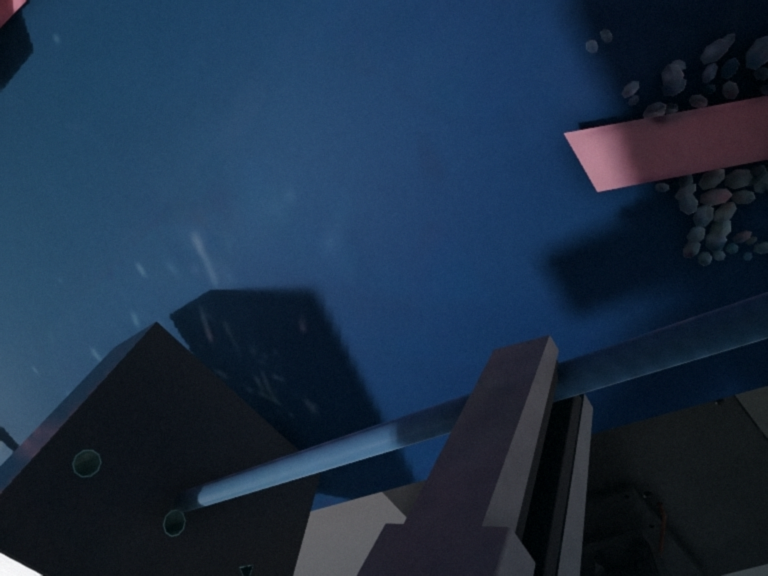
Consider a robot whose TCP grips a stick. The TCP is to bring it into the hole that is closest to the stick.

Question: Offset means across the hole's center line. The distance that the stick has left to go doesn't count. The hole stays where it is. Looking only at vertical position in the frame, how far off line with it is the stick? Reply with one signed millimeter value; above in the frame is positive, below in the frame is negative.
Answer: +6 mm

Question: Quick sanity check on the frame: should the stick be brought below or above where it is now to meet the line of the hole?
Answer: Below

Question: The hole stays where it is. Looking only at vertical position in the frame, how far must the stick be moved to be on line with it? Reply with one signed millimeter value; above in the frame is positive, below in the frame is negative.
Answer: -6 mm

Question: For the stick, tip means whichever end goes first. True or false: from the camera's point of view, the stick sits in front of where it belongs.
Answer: False

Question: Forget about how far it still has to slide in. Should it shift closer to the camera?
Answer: Yes

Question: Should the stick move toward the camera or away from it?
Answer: toward

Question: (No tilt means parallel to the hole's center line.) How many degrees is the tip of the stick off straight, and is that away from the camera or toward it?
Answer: 4.7°, away from the camera

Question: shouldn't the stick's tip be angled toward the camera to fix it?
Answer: yes

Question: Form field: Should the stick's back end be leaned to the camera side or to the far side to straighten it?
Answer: The back end should be leaned 4.7° to the far side.
